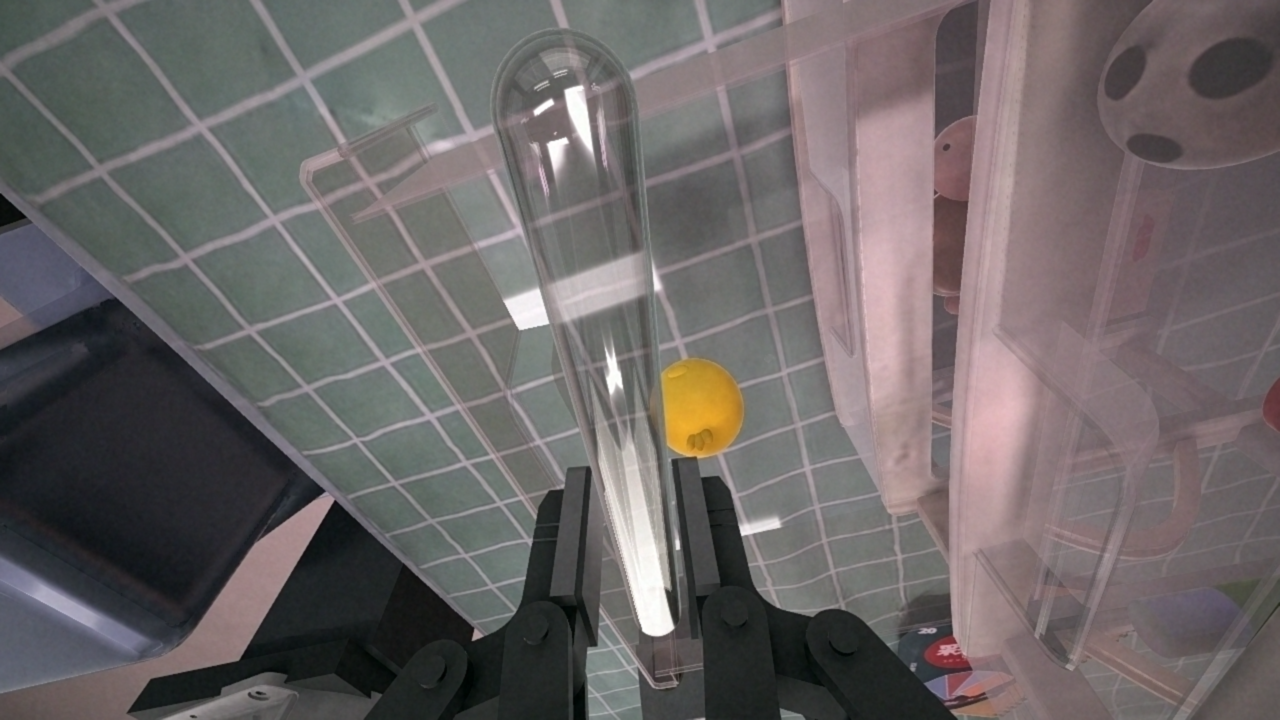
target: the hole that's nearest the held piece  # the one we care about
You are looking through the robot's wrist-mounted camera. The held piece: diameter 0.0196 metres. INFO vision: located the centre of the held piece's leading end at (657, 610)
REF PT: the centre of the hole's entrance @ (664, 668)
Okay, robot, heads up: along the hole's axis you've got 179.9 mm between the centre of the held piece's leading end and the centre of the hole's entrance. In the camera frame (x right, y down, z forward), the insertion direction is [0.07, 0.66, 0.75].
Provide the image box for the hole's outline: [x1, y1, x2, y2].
[648, 650, 681, 688]
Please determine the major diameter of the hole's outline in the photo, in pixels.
39 px
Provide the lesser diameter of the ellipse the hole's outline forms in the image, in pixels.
34 px
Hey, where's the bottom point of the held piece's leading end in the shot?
(657, 637)
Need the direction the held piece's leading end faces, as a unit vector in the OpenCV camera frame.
[0.09, 0.70, 0.71]
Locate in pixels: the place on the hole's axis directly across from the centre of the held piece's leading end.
(651, 580)
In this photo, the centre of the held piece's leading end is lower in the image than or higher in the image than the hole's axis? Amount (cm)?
Lower, 1.15 cm
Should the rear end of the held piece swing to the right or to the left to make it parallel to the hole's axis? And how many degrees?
Right, 1°
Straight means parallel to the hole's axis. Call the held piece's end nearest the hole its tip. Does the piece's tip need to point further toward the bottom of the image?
No
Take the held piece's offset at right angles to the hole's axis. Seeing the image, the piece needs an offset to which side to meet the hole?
The left
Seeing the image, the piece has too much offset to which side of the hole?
The right
